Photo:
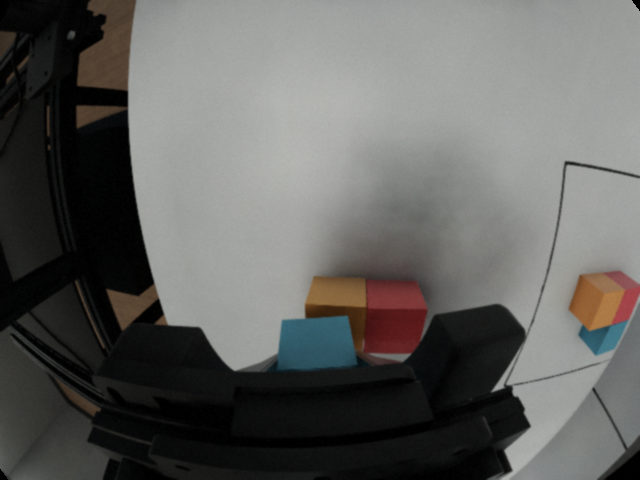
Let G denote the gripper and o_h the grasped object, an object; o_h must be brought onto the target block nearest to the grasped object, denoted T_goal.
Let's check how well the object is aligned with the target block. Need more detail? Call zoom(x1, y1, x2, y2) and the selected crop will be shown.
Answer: zoom(250, 270, 390, 410)
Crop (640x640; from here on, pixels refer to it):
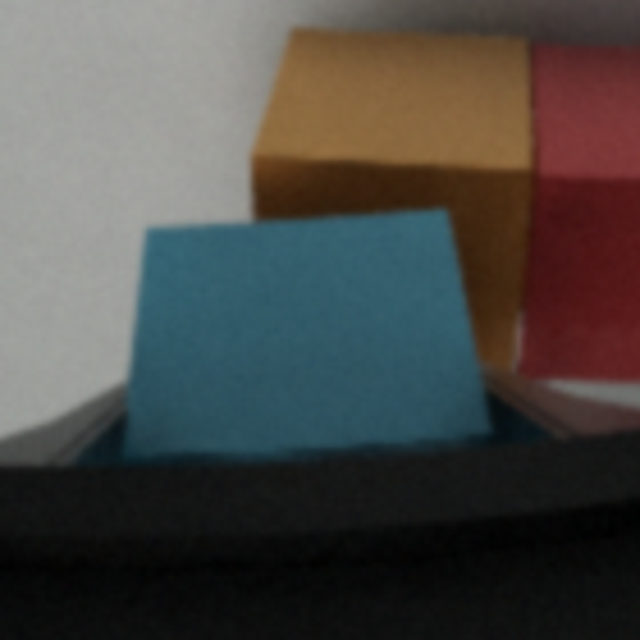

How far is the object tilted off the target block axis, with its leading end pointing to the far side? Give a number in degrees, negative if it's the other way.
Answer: -1.7

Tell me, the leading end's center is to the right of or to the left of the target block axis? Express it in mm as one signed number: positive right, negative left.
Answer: -10.4

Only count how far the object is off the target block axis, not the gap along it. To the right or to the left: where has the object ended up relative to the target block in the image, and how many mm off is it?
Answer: To the left, 10.4 mm

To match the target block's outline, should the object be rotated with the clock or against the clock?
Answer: with

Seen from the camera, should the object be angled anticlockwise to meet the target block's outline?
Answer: No

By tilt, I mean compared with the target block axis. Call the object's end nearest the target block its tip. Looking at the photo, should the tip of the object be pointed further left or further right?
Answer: It should be pointed further right.

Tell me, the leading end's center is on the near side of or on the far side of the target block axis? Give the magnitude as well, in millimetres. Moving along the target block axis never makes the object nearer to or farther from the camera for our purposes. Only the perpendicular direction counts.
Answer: 1.5 mm to the far side

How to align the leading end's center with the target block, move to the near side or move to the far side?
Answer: Near side

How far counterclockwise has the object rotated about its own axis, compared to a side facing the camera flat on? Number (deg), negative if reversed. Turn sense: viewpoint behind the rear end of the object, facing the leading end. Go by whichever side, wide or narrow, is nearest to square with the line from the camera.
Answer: 1.5
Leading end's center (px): (305,326)
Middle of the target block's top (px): (387,273)
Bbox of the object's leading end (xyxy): [145, 207, 447, 424]
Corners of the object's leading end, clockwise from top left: (145,226), (447,207), (445,408), (180,424)
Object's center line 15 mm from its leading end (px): (308,403)
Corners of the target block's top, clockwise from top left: (248,152), (535,168), (513,378), (257,360)
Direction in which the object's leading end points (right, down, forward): [-0.04, -0.39, 0.92]
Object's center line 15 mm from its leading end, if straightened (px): (289,399)
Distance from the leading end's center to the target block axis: 10.5 mm
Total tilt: 10.2°
